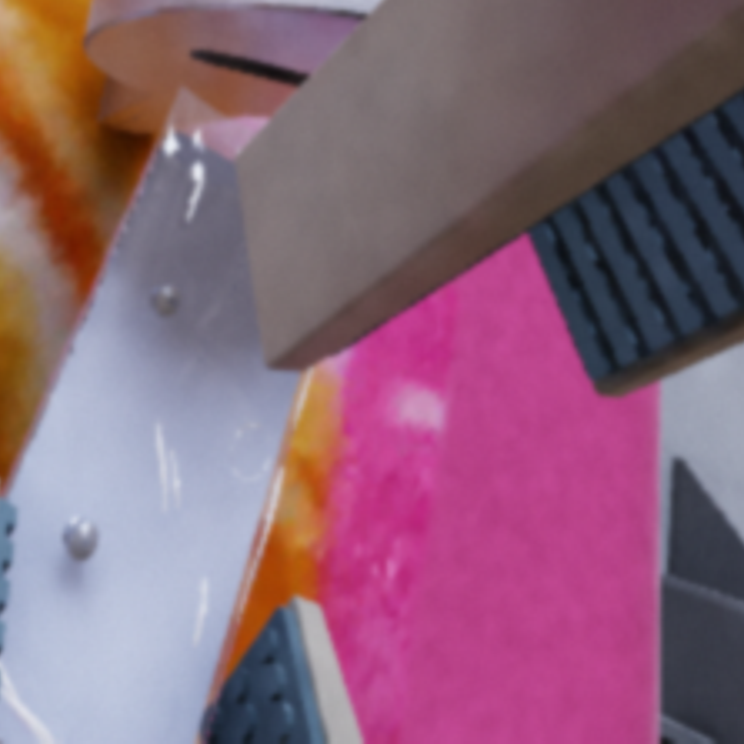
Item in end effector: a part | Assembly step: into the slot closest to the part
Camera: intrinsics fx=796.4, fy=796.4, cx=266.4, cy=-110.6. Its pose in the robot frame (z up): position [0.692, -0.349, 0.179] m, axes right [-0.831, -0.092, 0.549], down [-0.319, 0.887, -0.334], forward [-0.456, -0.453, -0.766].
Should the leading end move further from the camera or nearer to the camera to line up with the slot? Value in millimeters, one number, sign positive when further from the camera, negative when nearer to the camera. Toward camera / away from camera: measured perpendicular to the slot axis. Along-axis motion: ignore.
-10.6

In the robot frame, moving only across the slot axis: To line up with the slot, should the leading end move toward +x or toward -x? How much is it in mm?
+x, 3.0 mm

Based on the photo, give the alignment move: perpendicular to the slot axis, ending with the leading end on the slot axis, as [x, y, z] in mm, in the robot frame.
[3.0, 0.0, 10.7]

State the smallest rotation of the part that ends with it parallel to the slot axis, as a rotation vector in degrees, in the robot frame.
[2, 0, 17]

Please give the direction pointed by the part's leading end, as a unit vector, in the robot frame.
[-0.29, -0.96, 0.03]

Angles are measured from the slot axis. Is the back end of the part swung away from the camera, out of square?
No

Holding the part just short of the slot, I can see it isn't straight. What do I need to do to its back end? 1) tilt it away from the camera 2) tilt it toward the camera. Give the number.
1

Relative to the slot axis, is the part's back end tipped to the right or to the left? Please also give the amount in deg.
left, 15°
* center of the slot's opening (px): (300, 80)
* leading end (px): (273, 140)
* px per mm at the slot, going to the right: 6.4
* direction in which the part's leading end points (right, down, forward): [0.34, -0.77, 0.54]
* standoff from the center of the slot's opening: 7.8 mm
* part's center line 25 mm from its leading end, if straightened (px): (259, 312)
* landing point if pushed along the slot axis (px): (277, 93)
